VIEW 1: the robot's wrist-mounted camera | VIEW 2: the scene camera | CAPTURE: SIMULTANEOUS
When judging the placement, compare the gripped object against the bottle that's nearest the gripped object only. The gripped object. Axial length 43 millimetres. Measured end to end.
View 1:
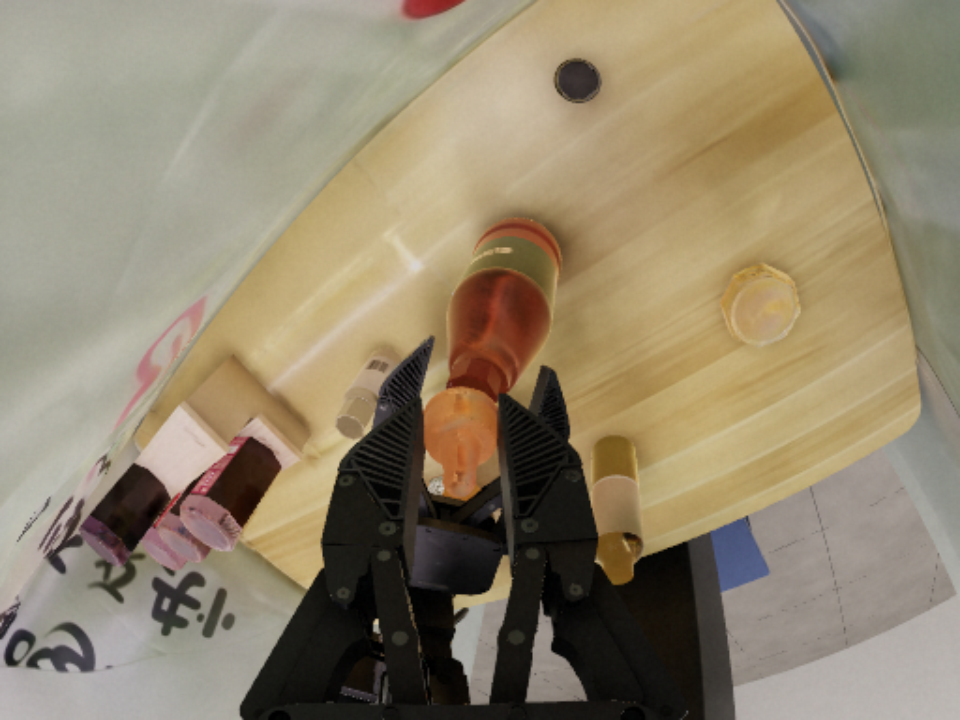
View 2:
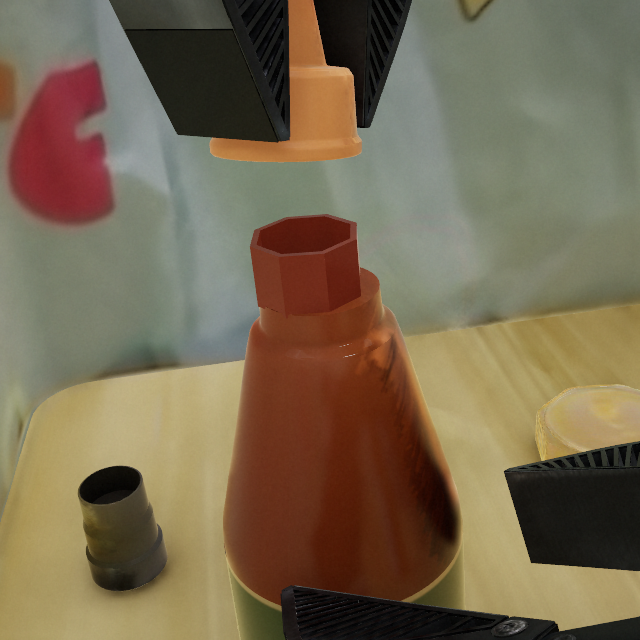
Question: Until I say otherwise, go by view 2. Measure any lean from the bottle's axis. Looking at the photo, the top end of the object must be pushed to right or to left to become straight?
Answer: left
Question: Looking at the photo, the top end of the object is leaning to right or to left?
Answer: right
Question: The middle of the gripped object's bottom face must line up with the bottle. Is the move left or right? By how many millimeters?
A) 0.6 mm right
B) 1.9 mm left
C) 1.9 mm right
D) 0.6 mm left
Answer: C
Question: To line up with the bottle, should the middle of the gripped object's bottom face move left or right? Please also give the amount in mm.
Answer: Right, 1.9 mm
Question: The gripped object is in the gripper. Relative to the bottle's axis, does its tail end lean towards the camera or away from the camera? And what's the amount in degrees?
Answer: Away, 10 degrees
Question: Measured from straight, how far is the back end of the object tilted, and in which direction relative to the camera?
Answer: 10°, away from the camera
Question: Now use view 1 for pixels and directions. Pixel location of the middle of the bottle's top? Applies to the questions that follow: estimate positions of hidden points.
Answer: (469, 397)
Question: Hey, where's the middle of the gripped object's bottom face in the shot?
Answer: (461, 418)
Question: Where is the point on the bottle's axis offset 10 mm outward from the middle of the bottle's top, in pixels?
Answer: (465, 410)
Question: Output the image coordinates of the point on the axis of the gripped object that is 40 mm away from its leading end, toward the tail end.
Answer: (459, 486)
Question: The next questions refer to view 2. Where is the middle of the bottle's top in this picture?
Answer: (304, 234)
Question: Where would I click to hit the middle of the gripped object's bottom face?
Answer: (286, 153)
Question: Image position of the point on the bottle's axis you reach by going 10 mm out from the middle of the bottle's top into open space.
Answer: (299, 191)
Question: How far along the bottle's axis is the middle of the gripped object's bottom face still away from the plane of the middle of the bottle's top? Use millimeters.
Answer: 18.3 mm
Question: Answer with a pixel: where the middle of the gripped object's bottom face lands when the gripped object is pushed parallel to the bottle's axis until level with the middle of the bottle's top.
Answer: (295, 232)
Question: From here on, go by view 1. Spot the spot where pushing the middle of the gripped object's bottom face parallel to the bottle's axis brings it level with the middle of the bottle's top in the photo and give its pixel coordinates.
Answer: (469, 392)
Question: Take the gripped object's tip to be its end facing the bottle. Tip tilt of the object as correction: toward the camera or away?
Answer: As correction, the tip should be tilted 4° toward the camera.
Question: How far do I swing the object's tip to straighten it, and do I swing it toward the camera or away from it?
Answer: 4°, toward the camera
